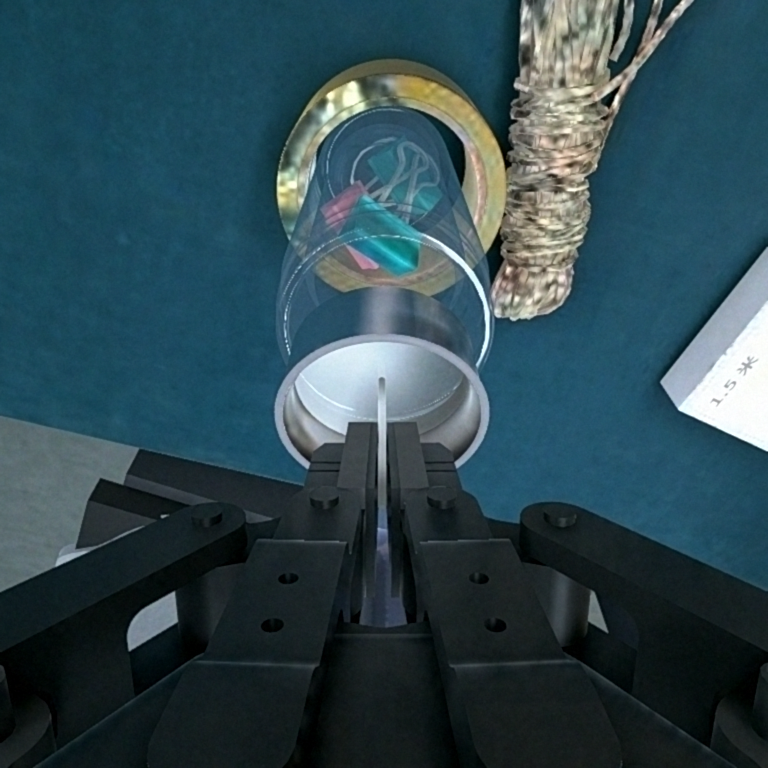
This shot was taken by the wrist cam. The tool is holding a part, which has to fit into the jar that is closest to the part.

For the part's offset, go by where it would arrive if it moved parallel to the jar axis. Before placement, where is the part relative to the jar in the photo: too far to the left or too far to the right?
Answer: It's too far to the left.
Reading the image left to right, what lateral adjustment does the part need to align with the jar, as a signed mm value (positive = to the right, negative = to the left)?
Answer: +1.0 mm
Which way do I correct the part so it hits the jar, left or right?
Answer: right
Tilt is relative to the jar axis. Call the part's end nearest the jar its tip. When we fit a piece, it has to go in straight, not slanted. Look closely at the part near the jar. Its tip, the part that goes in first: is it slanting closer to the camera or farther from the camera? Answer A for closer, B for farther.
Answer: A
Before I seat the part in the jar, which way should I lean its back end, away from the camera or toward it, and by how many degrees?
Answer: Toward the camera, by 11 degrees.
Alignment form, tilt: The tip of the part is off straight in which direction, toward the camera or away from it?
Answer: The tip is off straight by 11° toward the camera.
